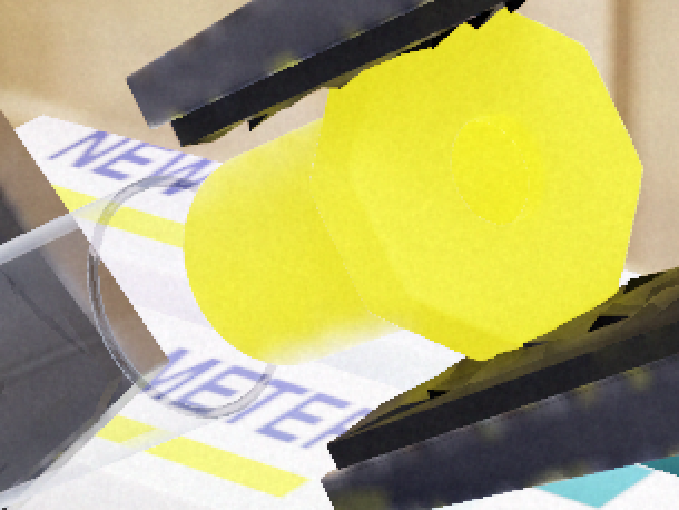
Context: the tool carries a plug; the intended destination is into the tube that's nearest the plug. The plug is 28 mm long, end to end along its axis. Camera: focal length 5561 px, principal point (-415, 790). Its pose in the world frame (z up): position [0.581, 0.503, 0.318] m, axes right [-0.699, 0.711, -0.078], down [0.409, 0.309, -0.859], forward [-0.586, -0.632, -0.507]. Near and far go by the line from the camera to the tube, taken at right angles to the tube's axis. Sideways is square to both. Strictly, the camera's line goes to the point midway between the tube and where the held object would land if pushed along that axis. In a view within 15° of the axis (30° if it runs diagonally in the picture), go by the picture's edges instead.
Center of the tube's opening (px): (190, 295)
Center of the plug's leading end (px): (272, 260)
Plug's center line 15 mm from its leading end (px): (388, 213)
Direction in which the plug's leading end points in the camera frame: [-0.44, 0.14, 0.89]
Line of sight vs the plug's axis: 35.8°
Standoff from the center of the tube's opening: 9.3 mm
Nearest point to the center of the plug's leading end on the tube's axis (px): (272, 259)
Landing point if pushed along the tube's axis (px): (190, 295)
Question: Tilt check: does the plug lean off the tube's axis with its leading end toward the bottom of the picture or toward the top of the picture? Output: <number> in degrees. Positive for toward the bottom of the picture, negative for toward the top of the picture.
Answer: -1.1
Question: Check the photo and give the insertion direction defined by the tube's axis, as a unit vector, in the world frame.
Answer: [0.00, -0.84, -0.55]
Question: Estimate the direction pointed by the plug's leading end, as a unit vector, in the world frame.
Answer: [-0.16, -0.83, -0.53]
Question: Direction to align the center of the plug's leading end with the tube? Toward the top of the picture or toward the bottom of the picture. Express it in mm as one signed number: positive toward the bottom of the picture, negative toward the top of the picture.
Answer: 0.0
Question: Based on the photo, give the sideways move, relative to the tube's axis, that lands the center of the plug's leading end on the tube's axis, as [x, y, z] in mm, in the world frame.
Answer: [0.0, 0.0, 0.0]
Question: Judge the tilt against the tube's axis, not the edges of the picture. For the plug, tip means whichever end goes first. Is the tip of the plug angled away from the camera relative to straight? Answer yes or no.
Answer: yes
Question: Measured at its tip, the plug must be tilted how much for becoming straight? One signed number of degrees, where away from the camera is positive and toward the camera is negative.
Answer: -9.0°
